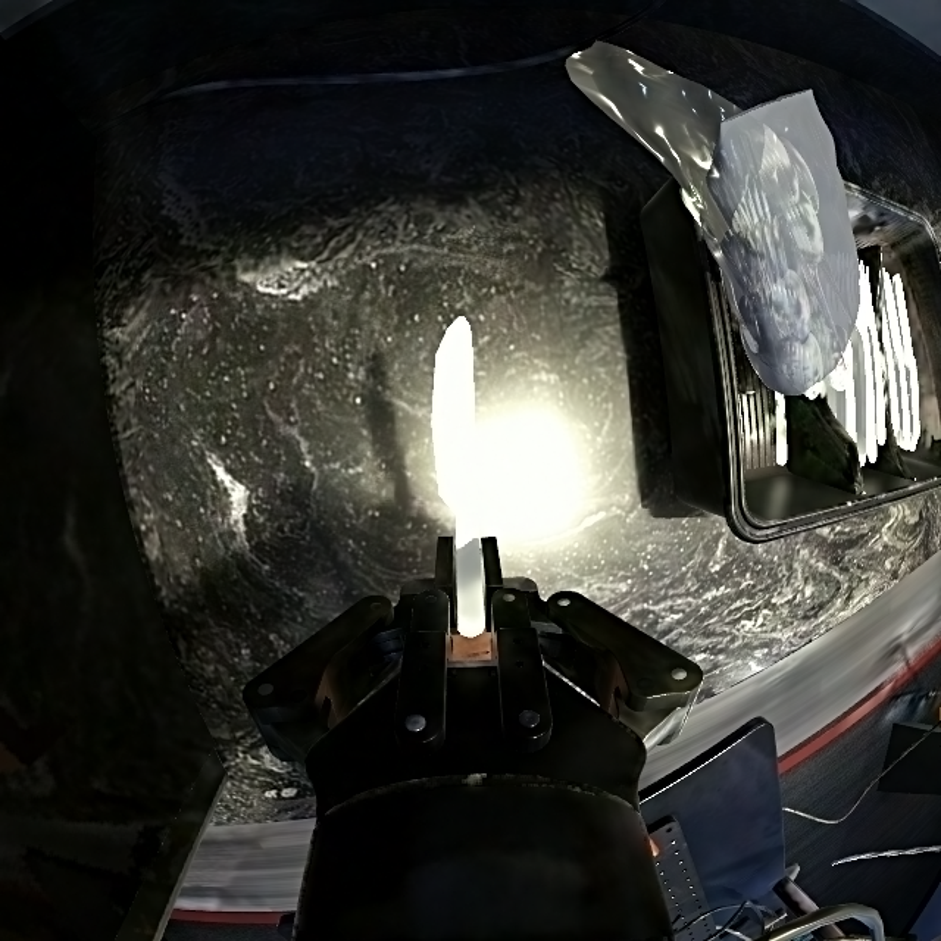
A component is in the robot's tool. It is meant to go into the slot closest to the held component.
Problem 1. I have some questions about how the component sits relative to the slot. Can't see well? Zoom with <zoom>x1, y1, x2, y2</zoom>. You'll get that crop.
<zoom>410, 530, 560, 680</zoom>
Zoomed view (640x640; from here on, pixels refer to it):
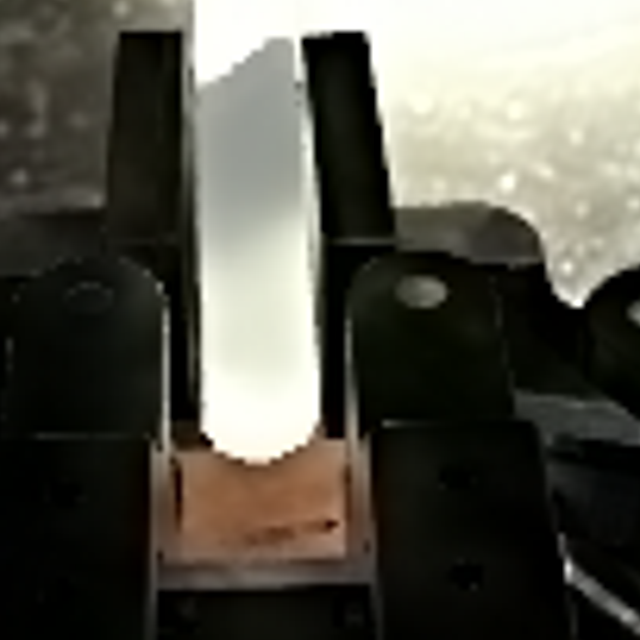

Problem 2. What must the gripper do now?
Move the component 0.6 mm right and 6.7 mm closer to the camera. Then guide it straight in.
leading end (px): [266, 454]
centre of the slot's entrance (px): [278, 534]
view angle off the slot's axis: 43 degrees
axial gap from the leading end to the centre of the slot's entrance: 6.4 mm
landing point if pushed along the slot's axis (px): [269, 493]
